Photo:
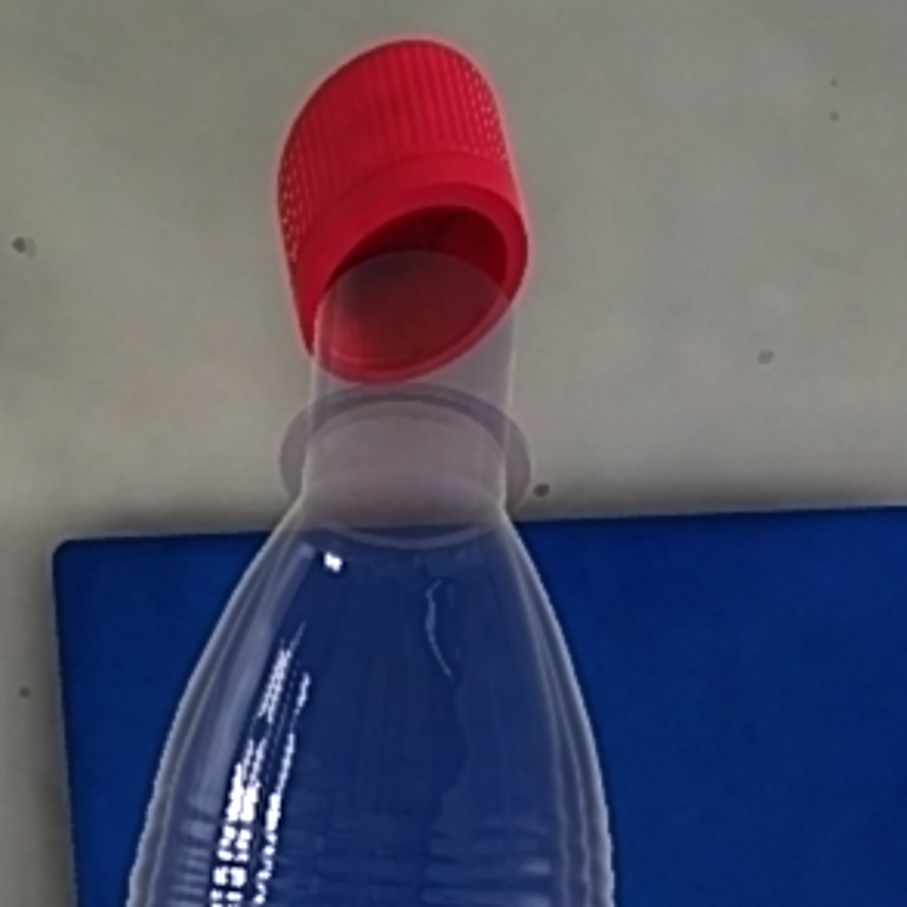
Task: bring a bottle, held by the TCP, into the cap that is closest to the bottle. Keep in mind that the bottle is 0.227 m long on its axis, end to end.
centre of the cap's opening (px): (412, 298)
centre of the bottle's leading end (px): (415, 340)
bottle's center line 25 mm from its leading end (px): (398, 543)
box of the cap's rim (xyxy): [318, 204, 507, 371]
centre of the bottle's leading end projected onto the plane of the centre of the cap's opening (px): (395, 245)
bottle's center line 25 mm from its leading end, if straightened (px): (457, 540)

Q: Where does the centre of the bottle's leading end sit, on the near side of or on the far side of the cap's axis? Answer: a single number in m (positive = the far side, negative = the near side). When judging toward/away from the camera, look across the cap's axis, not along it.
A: -0.0092

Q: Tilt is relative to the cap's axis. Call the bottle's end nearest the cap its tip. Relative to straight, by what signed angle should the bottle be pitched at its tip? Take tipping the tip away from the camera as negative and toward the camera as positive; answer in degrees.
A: +4.6°

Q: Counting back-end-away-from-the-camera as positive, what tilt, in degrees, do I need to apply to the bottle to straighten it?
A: 4.6 degrees

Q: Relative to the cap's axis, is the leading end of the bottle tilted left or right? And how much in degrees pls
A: 16.6 degrees right

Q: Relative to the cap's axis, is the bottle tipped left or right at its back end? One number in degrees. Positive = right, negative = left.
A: -16.6
